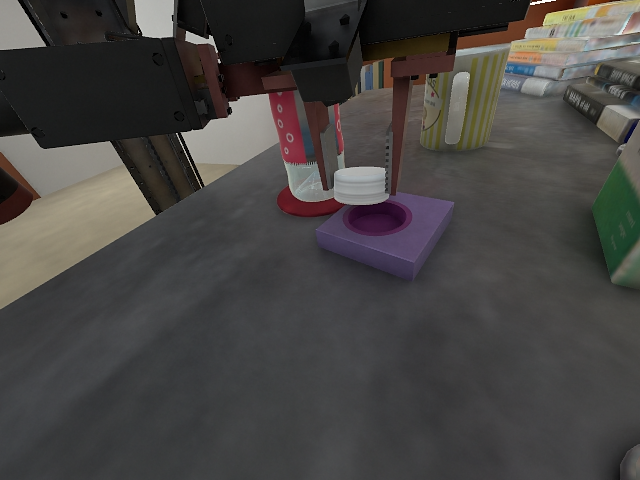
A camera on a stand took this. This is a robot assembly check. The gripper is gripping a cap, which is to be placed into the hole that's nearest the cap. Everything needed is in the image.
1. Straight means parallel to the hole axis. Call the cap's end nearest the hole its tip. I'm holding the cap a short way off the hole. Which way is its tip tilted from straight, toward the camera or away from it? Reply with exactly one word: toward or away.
toward

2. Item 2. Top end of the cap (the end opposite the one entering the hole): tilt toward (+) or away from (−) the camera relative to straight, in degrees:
-12°

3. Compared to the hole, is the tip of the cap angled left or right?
Left.

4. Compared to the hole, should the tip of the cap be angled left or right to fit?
Right.

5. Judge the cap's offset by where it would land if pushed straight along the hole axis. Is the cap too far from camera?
Yes

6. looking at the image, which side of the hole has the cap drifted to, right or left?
left

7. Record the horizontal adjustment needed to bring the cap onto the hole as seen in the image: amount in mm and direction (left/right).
10.6 mm right
